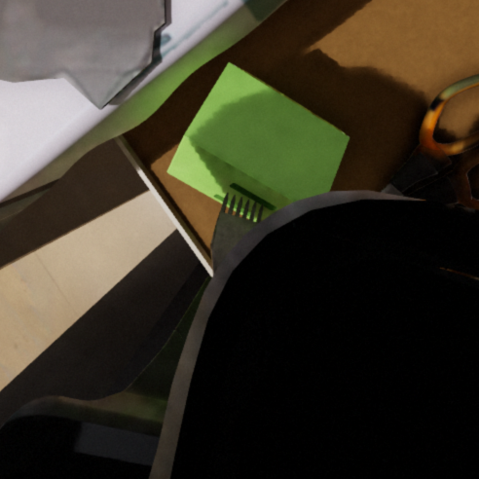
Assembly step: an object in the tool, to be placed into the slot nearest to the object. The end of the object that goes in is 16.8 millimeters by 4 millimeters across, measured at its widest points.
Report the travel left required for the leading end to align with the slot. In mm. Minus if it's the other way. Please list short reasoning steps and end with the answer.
Leading end at (245, 197), slot at (253, 197)
Gap along the axis ≈ 1.5 mm
Pushed straight in, it lands at (247, 194)
Its miss has a component of 6.8 px left
Scale that way ≈ 2.55 px/mm
Offset = 6.8 / 2.55 = 2.7 mm
Answer: -2.7
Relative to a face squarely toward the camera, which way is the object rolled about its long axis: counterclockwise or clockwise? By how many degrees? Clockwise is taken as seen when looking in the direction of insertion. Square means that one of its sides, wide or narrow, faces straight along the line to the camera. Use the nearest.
Clockwise, 9 degrees
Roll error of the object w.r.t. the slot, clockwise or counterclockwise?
Counterclockwise
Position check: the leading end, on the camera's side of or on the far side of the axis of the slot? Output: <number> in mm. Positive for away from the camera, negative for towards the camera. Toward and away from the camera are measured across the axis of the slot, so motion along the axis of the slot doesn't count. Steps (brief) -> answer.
Leading end at (245, 197), slot at (253, 197)
Gap along the axis ≈ 1.5 mm
Pushed straight in, it lands at (247, 194)
Its miss has a component of 0.4 px away from the camera
Scale that way ≈ 0.72 px/mm
Offset = 0.4 / 0.72 = 0.6 mm
Answer: 0.6
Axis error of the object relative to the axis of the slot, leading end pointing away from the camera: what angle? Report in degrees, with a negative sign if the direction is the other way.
-3
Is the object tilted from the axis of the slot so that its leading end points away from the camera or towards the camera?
Towards
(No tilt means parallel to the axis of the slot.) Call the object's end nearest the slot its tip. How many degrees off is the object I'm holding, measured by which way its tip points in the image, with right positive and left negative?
-11°
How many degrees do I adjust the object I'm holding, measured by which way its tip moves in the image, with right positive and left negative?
11°
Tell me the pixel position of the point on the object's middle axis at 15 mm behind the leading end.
(235, 235)
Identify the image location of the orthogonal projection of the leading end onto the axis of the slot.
(251, 200)
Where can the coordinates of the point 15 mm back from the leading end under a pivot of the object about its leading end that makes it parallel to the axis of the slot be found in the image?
(228, 232)
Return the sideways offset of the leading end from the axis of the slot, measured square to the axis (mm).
2.7 mm
